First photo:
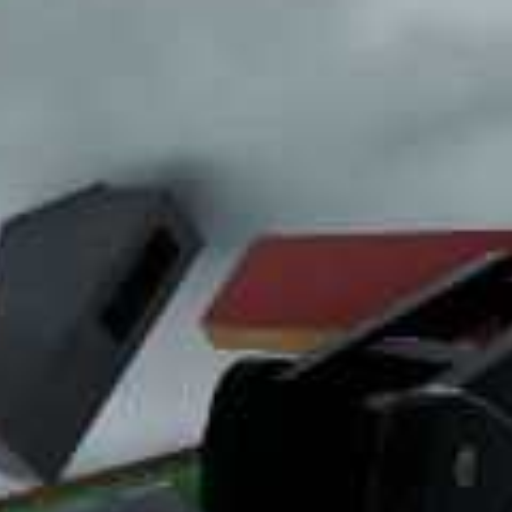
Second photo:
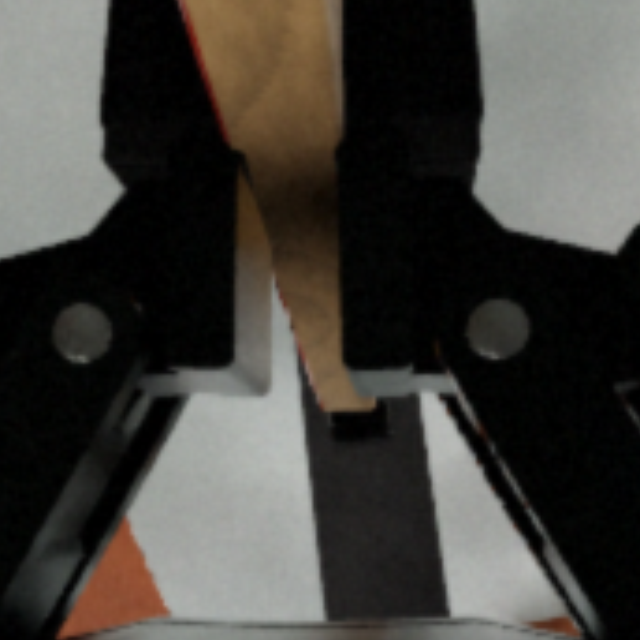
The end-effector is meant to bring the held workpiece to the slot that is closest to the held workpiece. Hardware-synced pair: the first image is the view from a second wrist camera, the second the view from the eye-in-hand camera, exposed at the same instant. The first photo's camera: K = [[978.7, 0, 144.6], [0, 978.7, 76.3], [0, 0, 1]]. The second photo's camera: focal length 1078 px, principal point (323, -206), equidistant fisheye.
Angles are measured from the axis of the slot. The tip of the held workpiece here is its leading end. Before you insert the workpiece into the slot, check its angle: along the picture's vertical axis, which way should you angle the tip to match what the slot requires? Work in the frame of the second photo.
Up
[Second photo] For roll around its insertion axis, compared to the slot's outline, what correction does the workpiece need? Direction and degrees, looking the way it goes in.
Counterclockwise 6.3°
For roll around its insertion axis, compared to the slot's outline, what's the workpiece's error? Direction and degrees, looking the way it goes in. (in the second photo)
Clockwise 6.3°
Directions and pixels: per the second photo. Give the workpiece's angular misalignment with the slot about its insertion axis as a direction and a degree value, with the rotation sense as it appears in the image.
clockwise 6.3 deg
